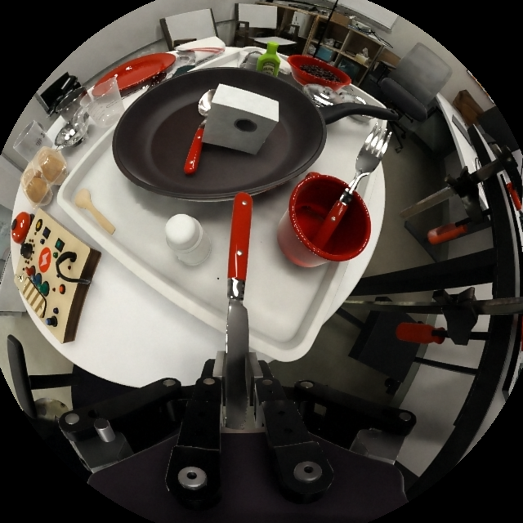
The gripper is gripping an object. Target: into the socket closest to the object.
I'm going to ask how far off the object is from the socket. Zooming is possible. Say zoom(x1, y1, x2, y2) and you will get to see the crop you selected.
zoom(120, 90, 350, 320)
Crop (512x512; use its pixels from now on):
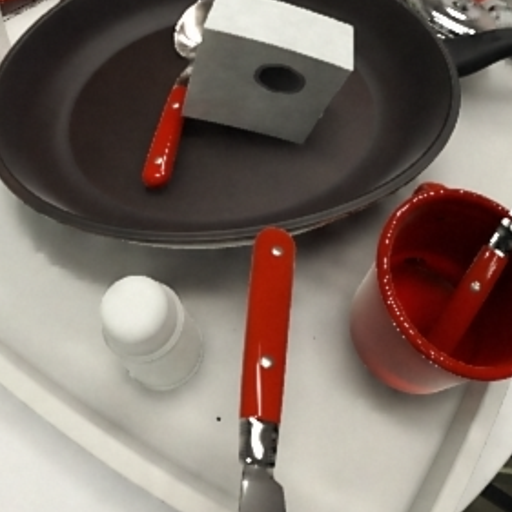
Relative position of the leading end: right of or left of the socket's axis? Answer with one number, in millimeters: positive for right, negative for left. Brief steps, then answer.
Leading end at (276, 231), socket at (279, 79)
Gap along the axis ≈ 104.9 mm
Pushed straight in, it lands at (294, 77)
Its miss has a component of 14.5 px right
Scale that way ≈ 1.8 px/mm
Offset = 14.5 / 1.8 = 8.1 mm
Answer: 8.1
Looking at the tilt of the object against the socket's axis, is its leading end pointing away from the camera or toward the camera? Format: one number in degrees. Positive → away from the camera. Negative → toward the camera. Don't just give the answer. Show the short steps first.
If it were straight, the object would be seen about 60° from end-on
It's seen about 44° from end-on
Its tail end leans 60 - 44 = 16° toward the camera, so its leading end points away from the camera
Answer: 16
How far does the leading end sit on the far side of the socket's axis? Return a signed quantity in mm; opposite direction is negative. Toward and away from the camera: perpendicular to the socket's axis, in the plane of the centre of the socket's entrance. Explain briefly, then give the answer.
Leading end at (276, 231), socket at (279, 79)
Gap along the axis ≈ 104.9 mm
Pushed straight in, it lands at (294, 77)
Its miss has a component of 2.9 px toward the camera
Scale that way ≈ 1.29 px/mm
Offset = 2.9 / 1.29 = 2.2 mm
Answer: -2.2
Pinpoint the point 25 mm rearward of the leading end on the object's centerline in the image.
(272, 274)
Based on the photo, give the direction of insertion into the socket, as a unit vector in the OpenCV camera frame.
[0.05, -0.98, 0.19]
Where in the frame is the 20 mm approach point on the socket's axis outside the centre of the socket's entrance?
(276, 101)
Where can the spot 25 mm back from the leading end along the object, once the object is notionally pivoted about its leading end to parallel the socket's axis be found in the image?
(271, 283)
